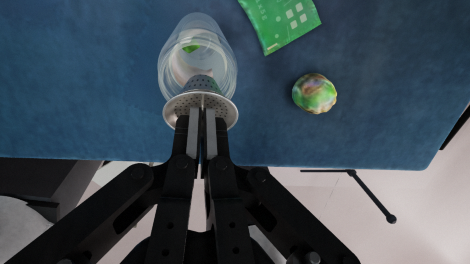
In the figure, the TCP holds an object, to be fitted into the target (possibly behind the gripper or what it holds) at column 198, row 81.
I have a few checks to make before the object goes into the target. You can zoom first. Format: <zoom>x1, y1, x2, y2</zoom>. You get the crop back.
<zoom>150, 0, 300, 150</zoom>
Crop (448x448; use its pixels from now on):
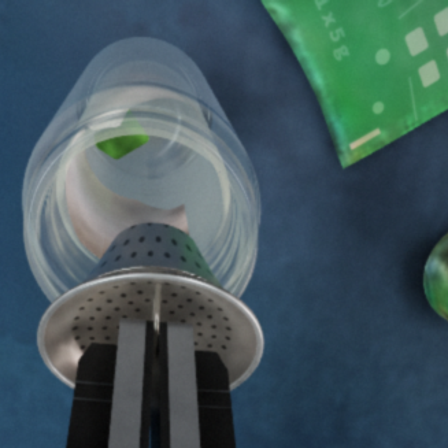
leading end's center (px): x=154, y=254
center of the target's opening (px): x=143, y=242
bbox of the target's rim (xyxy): [36, 134, 246, 335]
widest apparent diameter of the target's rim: 211 px
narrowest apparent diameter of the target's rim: 199 px
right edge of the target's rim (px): x=246, y=244
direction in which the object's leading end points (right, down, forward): [-0.06, -0.84, 0.54]
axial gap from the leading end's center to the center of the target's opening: 8 mm
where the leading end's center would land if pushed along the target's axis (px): x=154, y=243
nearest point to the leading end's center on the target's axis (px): x=143, y=253

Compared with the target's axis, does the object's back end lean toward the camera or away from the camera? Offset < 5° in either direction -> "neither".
away

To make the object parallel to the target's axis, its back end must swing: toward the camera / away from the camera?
toward

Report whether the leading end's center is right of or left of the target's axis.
right

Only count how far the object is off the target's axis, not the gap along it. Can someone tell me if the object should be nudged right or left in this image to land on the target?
It should be nudged left.

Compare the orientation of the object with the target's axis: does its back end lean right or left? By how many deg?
left, 2°

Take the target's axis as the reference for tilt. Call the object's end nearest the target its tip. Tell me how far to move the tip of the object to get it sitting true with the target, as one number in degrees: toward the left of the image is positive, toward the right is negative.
2°
